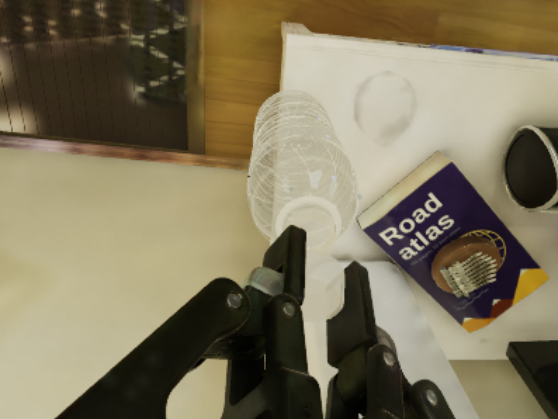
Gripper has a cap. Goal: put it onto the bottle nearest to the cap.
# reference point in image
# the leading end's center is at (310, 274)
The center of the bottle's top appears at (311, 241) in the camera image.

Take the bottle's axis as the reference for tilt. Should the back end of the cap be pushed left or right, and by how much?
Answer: Right, 10°
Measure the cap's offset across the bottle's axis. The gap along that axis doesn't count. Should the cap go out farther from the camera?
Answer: No
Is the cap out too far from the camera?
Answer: Yes
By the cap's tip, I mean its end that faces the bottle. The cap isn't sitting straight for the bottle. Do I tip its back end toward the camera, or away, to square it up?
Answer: Toward
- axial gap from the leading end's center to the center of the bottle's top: 0.016 m
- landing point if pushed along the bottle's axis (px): (306, 251)
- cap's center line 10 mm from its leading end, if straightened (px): (312, 290)
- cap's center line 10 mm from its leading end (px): (308, 294)
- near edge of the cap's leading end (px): (305, 249)
